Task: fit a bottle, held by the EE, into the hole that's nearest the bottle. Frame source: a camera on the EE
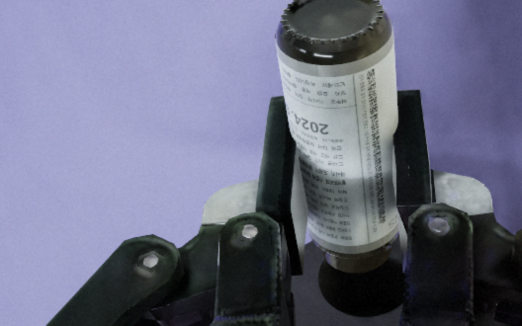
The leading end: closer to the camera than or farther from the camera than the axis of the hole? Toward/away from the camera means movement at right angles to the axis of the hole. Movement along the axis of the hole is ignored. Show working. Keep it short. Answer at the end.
Leading end at x=357, y=244, hole at x=366, y=274
Gap along the axis ≈ 24.9 mm
Pushed straight in, it lands at x=365, y=303
Its miss has a component of 27.9 px closer to the camera
Scale that way ≈ 2.96 px/mm
Offset = 27.9 / 2.96 = 9.4 mm
=> closer
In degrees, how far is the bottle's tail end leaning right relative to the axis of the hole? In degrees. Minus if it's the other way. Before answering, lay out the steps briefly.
Leading end at x=357, y=244
50 mm back along its center line: x=340, y=91
If it were straight, that would be at x=335, y=93
The difference has a component of 4.8 px right
At about 4.65 px/mm, that's 4.8 / 4.65 = 1.0 mm
Its tail end leans asin(1.0 / 50) = 1° that way, so its leading end points left
=> 1
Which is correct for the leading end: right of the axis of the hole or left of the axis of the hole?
left
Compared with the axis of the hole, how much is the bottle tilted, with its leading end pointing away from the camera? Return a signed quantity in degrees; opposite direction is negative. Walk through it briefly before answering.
Leading end at x=357, y=244
50 mm back along its center line: x=340, y=91
If it were straight, that would be at x=335, y=93
The difference has a component of 1.8 px farther from the camera
At about 2.93 px/mm, that's 1.8 / 2.93 = 0.6 mm
Its tail end leans asin(0.6 / 50) = 1° that way, so its leading end points closer to the camera
=> -1
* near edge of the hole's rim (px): x=372, y=316
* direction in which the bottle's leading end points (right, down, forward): [0.10, 0.78, 0.61]
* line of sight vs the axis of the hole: 38°
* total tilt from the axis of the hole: 1°
